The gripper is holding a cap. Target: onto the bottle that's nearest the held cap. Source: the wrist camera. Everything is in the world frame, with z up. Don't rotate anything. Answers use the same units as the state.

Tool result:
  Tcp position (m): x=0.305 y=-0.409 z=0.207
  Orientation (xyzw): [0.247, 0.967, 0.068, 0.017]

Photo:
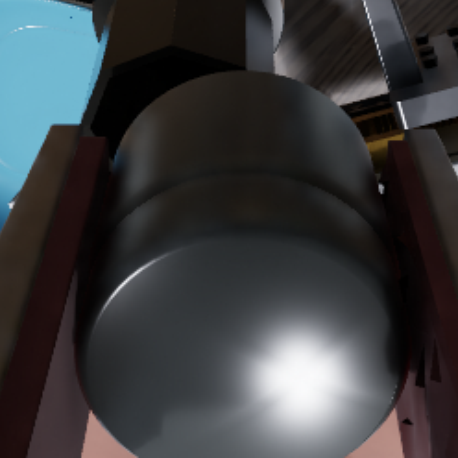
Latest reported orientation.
[0.247, 0.967, 0.068, 0.017]
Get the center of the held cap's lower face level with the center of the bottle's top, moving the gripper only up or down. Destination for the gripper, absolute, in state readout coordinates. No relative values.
x=0.305 y=-0.409 z=0.195
